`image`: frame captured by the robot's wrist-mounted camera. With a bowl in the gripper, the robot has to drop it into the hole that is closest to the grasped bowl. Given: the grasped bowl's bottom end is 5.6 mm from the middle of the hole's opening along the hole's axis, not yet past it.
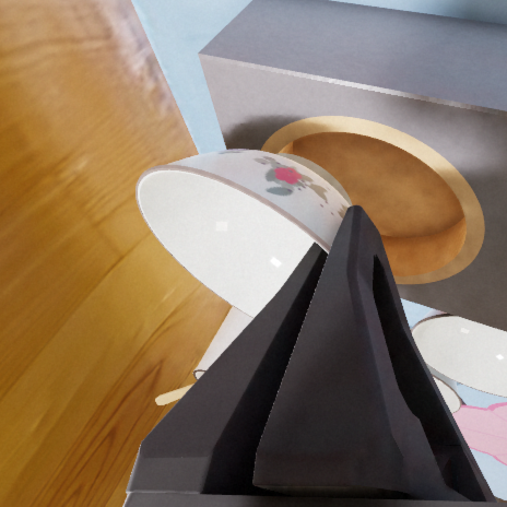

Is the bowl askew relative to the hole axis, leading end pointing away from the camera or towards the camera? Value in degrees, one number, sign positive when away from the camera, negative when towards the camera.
-3.2
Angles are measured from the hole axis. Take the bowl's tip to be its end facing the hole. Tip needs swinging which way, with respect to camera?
Away from the camera.
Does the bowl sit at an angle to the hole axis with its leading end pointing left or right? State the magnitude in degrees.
Right, 5.0°
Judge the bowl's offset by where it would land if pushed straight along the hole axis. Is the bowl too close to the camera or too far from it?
Too close
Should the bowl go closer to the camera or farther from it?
Farther
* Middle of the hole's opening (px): [361, 214]
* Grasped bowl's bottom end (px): [305, 194]
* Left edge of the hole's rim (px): [270, 168]
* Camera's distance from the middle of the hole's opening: 17.0 cm
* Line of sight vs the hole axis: 52.5°
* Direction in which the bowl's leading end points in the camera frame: [0.46, -0.73, 0.51]
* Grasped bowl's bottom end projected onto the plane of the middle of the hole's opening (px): [311, 184]
